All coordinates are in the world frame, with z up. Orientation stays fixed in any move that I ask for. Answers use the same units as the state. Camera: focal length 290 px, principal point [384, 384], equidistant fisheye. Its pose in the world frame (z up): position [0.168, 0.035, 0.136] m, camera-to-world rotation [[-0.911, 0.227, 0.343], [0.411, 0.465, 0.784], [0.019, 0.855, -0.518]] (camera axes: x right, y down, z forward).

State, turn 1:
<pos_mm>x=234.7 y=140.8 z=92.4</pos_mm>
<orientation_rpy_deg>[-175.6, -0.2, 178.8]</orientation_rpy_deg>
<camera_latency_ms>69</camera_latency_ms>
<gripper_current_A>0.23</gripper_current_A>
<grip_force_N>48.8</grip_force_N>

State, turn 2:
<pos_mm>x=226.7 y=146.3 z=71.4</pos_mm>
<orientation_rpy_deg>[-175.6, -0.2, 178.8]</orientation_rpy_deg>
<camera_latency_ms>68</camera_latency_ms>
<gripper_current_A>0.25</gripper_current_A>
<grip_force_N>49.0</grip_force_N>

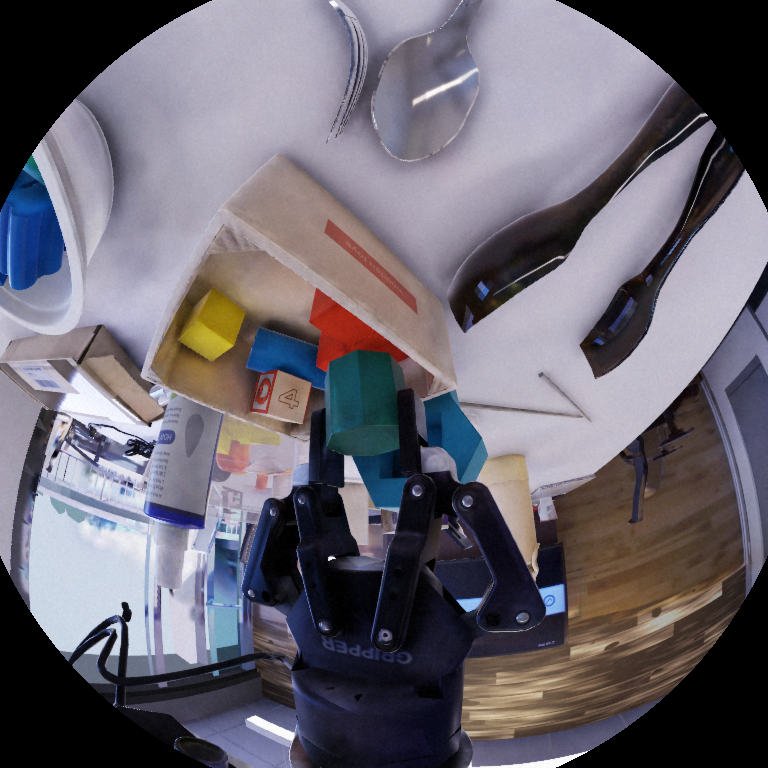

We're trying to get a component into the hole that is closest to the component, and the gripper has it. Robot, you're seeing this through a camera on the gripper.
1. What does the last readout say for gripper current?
0.25 A
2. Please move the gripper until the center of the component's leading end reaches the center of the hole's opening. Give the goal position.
x=226.6 y=188.9 z=74.0
